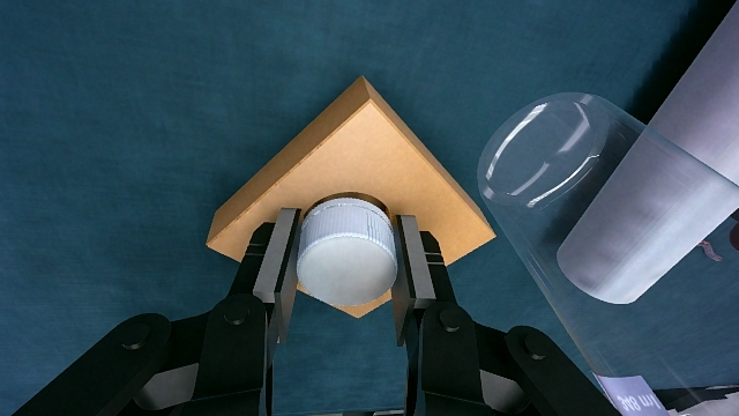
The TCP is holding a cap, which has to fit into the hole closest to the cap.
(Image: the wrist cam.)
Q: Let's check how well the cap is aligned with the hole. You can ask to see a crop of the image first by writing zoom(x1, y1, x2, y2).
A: zoom(250, 150, 450, 350)
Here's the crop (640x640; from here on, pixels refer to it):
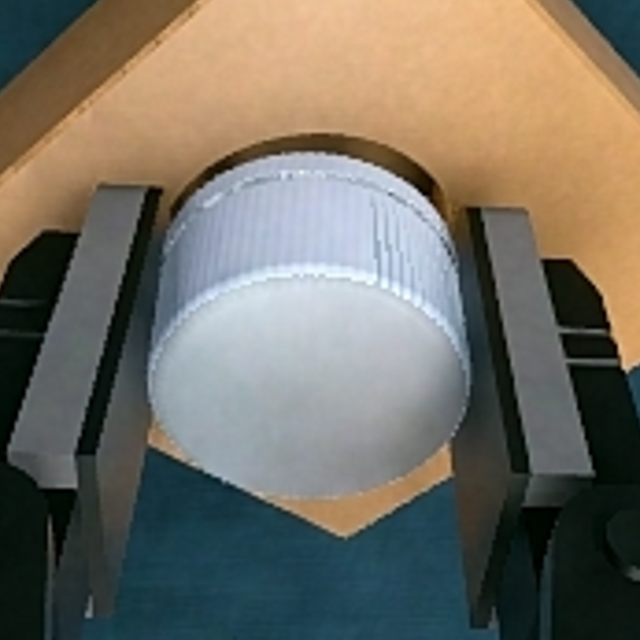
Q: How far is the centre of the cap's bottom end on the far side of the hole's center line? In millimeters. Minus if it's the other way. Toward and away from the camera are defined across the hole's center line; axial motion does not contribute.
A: -2.3
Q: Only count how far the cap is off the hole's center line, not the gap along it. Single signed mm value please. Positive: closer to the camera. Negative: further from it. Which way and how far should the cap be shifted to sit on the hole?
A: -2.3
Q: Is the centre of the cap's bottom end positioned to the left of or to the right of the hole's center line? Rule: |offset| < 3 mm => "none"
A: none
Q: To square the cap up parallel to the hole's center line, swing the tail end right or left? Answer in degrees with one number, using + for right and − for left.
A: 6
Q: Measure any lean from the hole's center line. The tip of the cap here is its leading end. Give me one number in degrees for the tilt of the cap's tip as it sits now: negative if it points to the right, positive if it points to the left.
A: -6°
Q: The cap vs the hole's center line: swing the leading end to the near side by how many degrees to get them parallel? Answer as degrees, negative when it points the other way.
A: 8
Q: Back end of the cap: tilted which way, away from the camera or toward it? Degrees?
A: Toward the camera, 8°
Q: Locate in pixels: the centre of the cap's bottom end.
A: (310, 274)
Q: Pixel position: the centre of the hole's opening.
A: (309, 248)
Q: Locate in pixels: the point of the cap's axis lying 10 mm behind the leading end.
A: (307, 337)
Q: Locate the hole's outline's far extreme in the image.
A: (321, 342)
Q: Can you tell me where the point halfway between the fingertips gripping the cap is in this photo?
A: (309, 298)
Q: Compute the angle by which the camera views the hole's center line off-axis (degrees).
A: 45
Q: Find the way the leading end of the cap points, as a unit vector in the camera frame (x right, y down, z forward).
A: [-0.03, -0.56, 0.83]
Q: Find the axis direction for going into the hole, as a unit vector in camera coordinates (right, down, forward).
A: [-0.15, -0.66, 0.74]
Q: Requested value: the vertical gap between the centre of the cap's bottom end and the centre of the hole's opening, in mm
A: 6.3
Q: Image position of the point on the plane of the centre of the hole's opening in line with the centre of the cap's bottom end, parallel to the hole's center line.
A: (304, 234)
